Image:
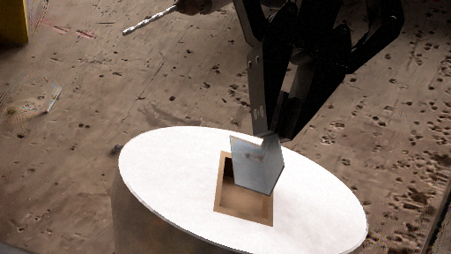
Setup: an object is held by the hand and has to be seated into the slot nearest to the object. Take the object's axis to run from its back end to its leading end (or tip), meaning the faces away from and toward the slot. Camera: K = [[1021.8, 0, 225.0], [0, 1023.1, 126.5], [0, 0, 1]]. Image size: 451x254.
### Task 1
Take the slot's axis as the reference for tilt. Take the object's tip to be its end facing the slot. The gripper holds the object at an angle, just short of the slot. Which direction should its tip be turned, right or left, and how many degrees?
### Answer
Right, 7 degrees
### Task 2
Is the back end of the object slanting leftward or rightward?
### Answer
It slants rightward.
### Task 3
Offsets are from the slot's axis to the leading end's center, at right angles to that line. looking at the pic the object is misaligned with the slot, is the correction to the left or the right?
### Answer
to the right
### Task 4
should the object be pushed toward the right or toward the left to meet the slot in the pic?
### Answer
toward the right
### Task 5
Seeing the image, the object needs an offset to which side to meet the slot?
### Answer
The right
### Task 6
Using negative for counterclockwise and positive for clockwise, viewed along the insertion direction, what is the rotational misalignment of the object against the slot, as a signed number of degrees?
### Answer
-7°
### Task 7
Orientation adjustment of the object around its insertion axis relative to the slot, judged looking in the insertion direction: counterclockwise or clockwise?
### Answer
clockwise
